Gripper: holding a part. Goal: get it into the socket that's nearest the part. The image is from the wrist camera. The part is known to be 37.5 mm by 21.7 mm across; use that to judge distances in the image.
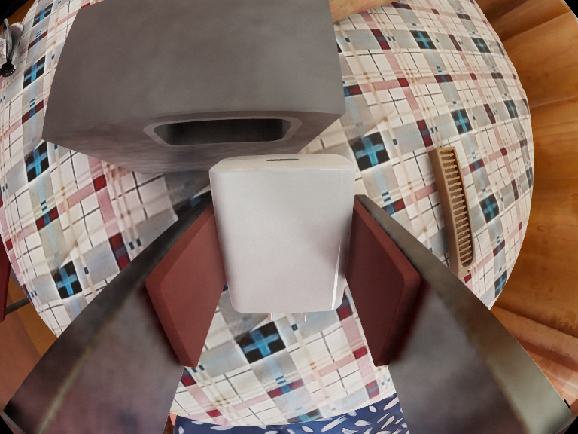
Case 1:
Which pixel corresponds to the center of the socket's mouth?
(223, 132)
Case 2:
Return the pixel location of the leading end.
(282, 159)
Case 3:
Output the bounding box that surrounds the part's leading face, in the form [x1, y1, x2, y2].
[208, 153, 355, 171]
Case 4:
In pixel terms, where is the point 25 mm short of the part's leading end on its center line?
(284, 240)
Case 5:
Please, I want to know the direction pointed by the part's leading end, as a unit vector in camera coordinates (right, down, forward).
[-0.02, -0.91, -0.40]
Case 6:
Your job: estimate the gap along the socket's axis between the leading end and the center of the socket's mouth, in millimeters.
10
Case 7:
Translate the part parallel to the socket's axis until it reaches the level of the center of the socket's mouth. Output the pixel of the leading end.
(280, 124)
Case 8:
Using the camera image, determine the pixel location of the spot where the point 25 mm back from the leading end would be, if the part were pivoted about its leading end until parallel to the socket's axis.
(286, 251)
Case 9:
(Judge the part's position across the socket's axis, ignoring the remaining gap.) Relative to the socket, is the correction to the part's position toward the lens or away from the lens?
Away from the lens
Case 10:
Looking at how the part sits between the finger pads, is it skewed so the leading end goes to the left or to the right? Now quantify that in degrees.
0°
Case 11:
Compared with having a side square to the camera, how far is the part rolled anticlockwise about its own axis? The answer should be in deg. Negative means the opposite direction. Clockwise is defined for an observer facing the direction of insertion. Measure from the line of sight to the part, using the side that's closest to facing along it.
0
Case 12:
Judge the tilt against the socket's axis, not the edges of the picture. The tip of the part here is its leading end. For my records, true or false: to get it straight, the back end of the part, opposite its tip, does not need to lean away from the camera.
True
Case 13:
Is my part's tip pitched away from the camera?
No.
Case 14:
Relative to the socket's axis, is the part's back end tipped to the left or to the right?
Right
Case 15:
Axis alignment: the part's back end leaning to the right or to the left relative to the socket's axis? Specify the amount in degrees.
2° right
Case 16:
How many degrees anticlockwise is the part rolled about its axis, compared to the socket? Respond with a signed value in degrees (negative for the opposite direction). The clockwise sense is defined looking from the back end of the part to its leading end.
11
